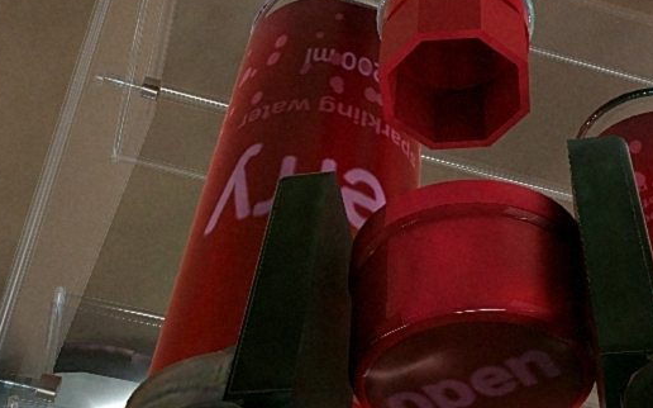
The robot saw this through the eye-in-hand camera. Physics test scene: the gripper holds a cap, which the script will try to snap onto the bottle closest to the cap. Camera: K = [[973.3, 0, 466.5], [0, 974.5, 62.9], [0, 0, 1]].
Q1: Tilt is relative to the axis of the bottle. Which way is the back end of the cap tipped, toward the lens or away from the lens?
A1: Away from the lens
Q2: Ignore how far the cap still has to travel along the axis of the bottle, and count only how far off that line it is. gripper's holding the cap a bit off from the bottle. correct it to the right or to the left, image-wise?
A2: to the left
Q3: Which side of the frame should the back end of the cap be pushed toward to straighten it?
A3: Left
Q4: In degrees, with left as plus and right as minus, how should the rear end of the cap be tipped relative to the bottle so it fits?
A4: +2°
